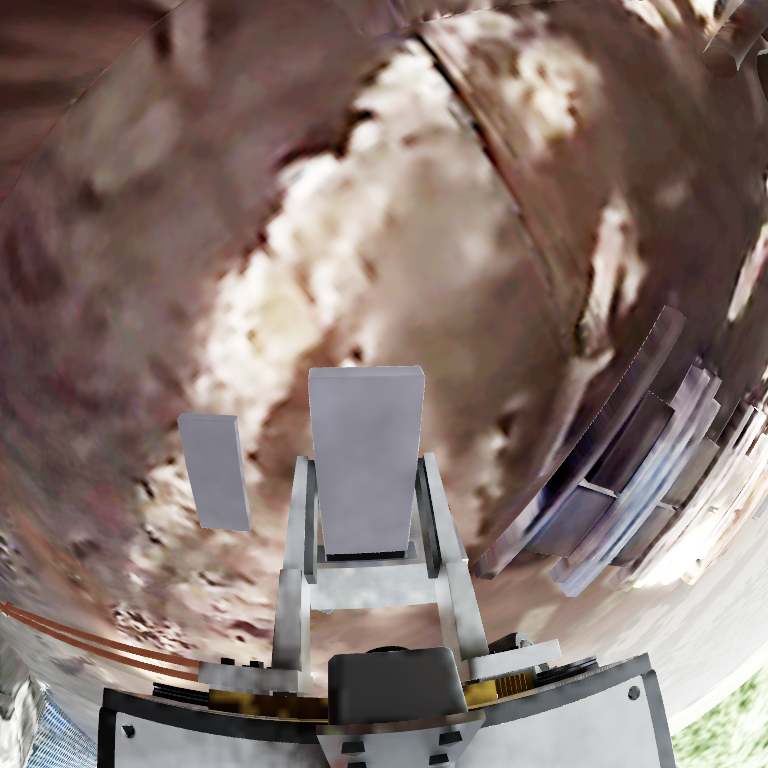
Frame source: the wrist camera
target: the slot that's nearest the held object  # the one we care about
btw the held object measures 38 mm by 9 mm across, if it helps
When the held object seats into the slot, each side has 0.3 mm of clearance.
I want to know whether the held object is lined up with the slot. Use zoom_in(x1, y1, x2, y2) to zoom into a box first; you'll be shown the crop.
zoom_in(220, 330, 500, 610)
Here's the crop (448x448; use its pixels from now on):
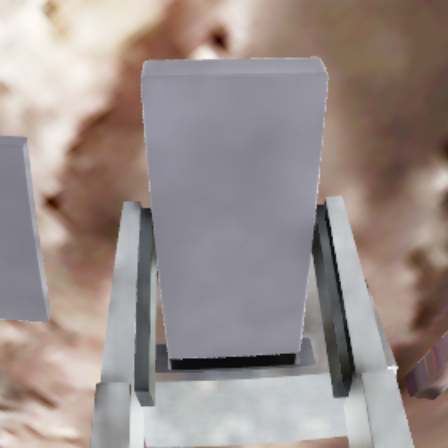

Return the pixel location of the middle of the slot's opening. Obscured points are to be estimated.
(233, 356)

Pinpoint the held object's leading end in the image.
(233, 345)

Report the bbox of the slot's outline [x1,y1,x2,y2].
[167, 341, 301, 370]

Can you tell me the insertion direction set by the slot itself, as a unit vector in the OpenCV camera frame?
[-0.02, 0.93, 0.38]

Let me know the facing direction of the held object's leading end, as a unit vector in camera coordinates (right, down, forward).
[-0.03, 0.88, 0.47]

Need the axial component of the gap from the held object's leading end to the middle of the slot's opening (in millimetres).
4

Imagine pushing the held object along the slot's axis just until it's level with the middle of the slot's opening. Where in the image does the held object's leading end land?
(233, 354)

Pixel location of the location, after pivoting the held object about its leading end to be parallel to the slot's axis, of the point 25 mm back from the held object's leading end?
(232, 282)

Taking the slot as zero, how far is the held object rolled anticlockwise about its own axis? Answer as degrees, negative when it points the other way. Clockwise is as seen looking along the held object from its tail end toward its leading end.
0.6

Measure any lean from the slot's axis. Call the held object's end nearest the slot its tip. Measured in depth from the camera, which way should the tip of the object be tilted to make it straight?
Toward the camera

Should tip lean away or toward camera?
toward

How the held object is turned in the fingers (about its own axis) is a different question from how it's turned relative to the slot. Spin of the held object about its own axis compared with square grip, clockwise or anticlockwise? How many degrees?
0.8° anticlockwise

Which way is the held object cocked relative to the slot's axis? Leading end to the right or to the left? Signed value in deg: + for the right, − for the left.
-0.4

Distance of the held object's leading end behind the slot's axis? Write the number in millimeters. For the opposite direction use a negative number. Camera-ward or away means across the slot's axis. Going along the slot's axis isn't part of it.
1
